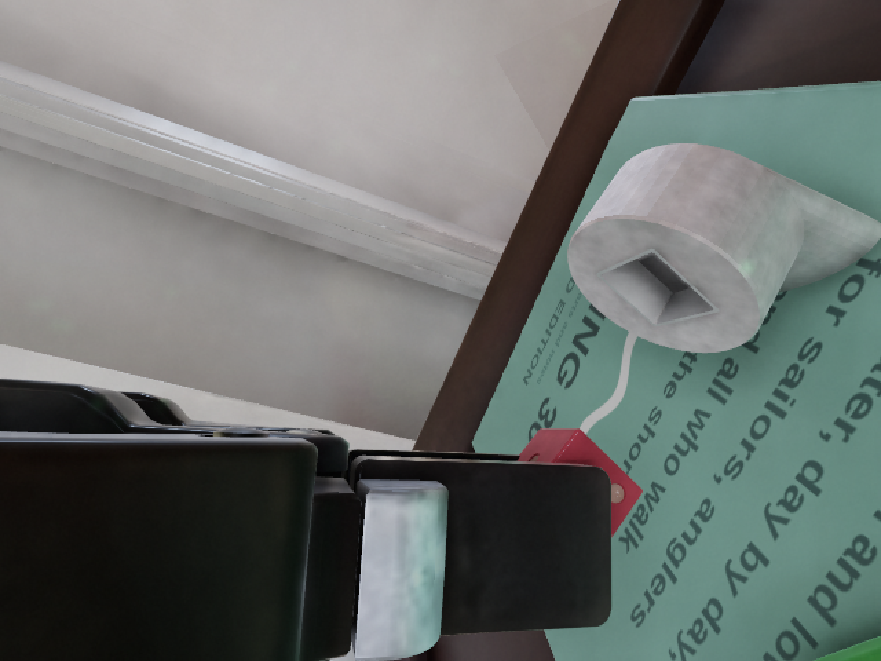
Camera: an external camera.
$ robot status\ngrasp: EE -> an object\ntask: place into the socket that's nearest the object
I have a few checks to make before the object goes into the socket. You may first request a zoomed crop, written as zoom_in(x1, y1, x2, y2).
zoom_in(480, 220, 830, 570)
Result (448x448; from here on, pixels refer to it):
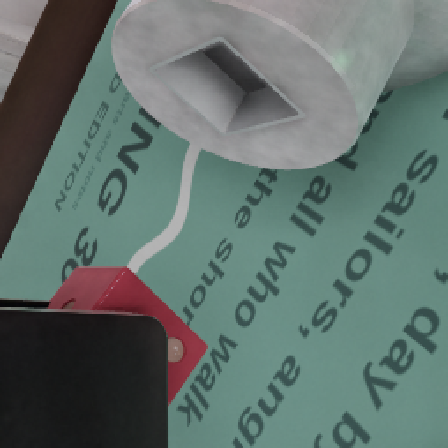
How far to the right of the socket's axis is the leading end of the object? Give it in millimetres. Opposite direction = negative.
5.1
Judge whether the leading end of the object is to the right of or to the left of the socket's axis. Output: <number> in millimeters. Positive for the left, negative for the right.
-5.1
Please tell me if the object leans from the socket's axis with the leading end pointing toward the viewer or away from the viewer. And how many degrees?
away, 1.2°
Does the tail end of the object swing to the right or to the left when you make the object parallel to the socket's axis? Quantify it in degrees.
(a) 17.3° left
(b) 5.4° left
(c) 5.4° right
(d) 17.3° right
c
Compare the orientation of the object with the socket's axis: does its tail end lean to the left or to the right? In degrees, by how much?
left, 5.4°
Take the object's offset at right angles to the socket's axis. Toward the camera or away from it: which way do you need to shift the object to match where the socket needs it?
Toward
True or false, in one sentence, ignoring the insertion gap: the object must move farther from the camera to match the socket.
False, it must not move farther from the camera.
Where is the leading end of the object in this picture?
(138, 303)
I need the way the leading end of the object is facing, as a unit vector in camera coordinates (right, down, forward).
[0.65, -0.70, 0.30]
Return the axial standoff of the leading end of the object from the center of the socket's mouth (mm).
34.1 mm
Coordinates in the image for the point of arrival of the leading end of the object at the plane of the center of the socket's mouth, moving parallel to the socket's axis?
(250, 112)
